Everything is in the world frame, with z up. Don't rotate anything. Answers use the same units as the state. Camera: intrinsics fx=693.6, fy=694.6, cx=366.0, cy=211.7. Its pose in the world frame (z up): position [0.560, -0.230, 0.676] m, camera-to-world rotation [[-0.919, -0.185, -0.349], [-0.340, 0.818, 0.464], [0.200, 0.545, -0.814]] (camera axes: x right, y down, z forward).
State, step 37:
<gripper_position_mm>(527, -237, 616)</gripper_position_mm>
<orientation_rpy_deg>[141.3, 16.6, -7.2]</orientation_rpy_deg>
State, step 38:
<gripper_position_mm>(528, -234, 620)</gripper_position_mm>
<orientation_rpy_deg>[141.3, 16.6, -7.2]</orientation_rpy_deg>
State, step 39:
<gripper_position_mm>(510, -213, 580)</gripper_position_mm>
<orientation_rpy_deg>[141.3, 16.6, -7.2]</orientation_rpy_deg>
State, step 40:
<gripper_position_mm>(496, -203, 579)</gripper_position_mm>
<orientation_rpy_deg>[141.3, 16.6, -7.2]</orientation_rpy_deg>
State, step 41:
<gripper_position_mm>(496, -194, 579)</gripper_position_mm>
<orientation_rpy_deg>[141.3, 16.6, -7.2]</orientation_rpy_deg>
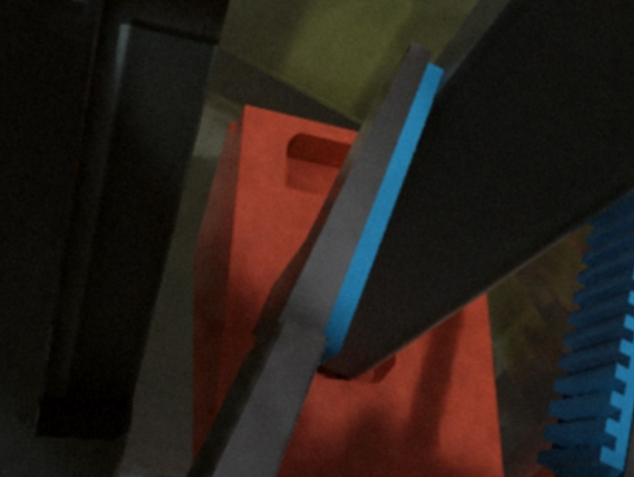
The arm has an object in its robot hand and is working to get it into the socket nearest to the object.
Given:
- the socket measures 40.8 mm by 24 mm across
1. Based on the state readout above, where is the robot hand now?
(496, -194, 579)
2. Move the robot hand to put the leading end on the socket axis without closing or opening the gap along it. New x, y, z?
(489, -193, 580)
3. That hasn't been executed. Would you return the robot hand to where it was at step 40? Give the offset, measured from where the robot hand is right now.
(0, -9, 0)
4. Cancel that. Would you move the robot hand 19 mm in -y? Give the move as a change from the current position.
(0, -19, 0)
